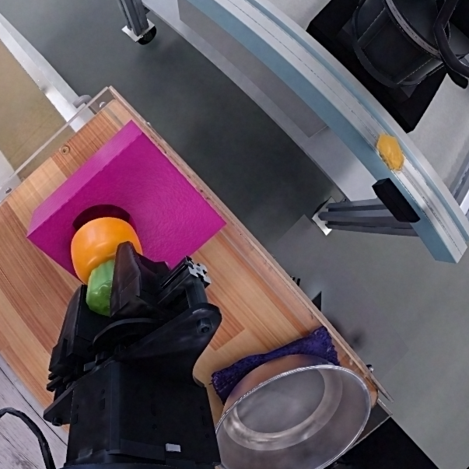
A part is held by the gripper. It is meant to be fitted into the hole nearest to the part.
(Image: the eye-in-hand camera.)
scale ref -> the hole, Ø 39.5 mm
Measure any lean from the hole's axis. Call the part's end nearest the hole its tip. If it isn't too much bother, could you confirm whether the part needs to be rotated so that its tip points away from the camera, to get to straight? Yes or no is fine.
Yes

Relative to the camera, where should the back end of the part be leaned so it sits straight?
Toward the camera

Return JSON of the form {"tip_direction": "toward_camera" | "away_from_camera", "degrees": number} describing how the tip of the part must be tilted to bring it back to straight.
{"tip_direction": "away_from_camera", "degrees": 14}

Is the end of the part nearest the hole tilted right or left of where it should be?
left

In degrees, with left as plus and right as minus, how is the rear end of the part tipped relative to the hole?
-5°
